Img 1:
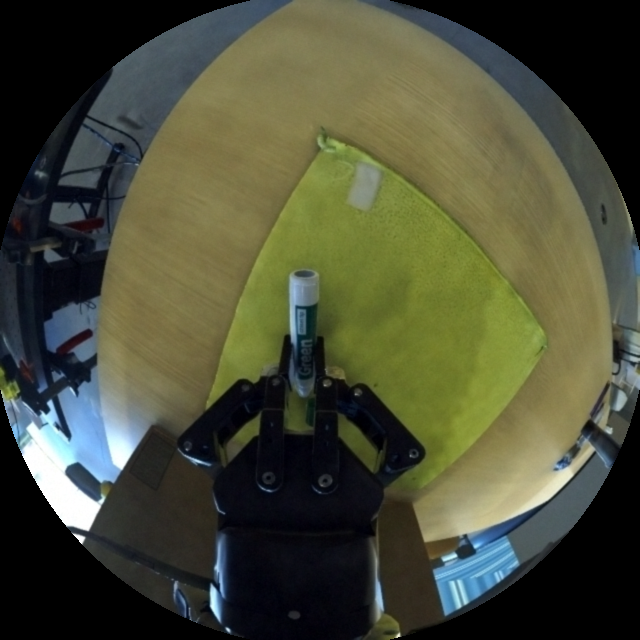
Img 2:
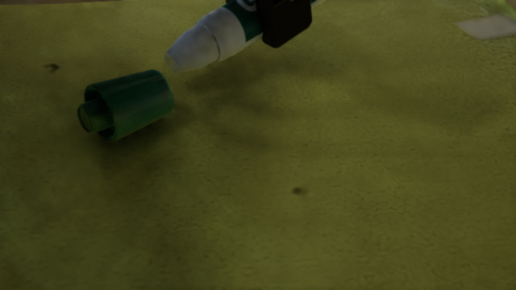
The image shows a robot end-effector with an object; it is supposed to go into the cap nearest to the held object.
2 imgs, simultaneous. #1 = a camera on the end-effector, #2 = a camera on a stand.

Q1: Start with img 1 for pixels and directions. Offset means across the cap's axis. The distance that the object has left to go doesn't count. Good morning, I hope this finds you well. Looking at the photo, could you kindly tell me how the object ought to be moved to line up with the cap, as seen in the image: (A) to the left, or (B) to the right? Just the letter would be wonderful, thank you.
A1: B

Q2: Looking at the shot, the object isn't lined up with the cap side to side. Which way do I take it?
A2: Right

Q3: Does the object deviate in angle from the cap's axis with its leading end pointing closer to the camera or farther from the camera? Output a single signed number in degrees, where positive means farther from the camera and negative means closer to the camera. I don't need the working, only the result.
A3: 12.9

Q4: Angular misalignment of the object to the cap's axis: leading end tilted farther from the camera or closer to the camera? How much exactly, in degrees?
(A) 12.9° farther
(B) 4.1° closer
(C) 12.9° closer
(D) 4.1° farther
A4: A

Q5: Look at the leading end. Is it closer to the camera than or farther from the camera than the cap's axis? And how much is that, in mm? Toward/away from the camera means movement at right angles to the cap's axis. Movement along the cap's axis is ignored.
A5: Closer, 2 mm

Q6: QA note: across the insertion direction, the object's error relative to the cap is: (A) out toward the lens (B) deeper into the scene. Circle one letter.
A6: A
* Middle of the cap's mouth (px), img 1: [315, 402]
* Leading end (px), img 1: [303, 393]
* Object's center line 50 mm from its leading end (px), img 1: [303, 349]
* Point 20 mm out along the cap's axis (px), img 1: [316, 385]
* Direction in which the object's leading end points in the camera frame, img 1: [-0.04, 0.85, 0.53]
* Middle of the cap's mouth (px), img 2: [160, 91]
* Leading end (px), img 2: [170, 62]
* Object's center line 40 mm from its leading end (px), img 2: [253, 15]
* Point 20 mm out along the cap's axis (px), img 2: [206, 74]
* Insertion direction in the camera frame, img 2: [-0.73, 0.36, -0.58]
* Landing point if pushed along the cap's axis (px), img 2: [142, 72]
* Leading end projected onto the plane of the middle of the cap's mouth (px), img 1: [303, 404]
